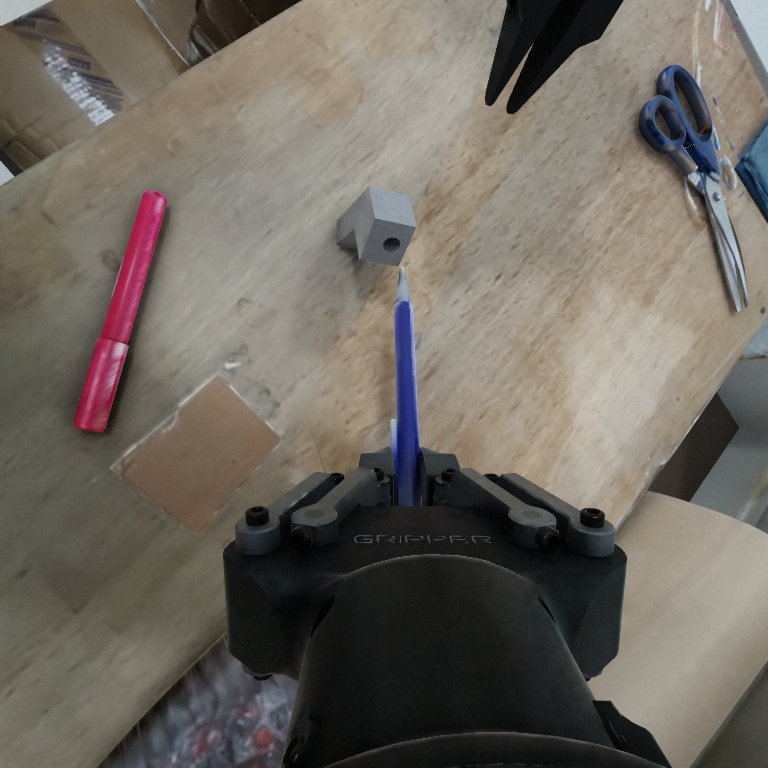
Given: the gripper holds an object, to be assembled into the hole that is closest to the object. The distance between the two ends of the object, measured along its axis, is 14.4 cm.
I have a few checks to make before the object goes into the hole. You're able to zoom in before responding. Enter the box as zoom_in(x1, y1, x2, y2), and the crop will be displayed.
zoom_in(320, 170, 470, 320)
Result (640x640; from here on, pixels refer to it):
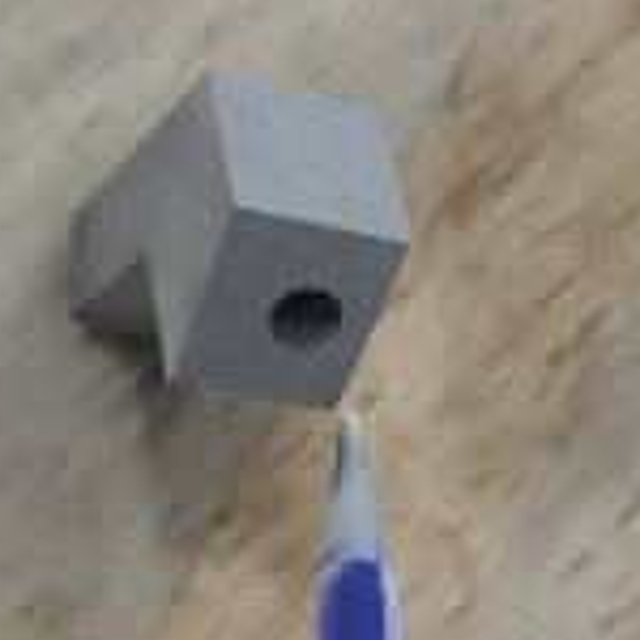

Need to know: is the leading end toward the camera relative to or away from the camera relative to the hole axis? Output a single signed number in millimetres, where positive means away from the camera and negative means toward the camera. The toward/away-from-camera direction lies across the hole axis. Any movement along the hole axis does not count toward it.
-4.8

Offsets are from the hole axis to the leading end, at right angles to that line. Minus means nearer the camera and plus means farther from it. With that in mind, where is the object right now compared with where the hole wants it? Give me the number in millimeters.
-4.8 mm

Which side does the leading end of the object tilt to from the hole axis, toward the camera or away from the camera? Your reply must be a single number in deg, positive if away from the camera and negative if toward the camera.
-10

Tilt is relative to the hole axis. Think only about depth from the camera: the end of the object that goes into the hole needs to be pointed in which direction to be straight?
Away from the camera

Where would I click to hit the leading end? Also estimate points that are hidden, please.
[350, 416]

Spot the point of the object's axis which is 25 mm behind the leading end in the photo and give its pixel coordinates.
[356, 590]

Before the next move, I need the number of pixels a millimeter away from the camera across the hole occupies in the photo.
6.2

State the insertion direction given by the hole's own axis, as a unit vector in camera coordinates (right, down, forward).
[-0.13, -0.80, 0.58]

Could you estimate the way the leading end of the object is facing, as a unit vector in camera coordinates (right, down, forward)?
[-0.01, -0.91, 0.42]

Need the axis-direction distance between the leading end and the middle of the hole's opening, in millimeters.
25.3 mm

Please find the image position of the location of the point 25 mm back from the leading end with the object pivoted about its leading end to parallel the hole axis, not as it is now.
[383, 562]

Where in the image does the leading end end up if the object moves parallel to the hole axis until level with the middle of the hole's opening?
[320, 284]

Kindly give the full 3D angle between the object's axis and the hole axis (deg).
13 deg

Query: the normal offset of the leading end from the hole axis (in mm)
5.5 mm
